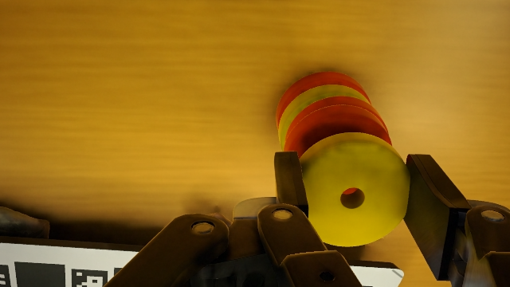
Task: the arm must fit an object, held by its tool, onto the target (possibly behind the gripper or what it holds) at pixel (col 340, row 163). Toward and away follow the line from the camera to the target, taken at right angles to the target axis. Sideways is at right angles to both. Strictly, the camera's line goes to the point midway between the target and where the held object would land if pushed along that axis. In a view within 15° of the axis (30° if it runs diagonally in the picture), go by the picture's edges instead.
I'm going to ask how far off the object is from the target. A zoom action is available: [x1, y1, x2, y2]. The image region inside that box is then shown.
[250, 80, 440, 270]
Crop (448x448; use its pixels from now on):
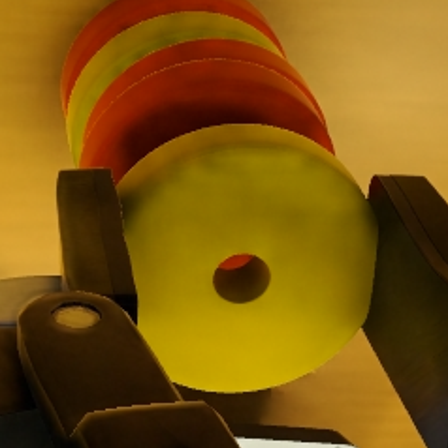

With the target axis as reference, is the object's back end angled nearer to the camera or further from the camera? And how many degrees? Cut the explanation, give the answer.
Nearer, 10°

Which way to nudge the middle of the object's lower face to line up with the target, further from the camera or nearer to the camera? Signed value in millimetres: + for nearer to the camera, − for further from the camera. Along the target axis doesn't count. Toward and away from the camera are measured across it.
-1.5

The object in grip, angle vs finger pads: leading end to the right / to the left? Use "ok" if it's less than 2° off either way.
ok

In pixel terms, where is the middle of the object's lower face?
(230, 244)

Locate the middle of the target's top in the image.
(212, 197)

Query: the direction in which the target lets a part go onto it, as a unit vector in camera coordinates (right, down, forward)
[-0.09, -0.56, 0.83]

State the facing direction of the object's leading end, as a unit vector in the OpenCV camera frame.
[-0.01, -0.42, 0.91]

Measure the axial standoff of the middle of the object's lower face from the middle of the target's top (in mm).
13.0 mm

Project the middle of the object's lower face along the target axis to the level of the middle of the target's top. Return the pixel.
(209, 190)

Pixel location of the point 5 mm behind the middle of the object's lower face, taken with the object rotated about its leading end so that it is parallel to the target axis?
(238, 267)
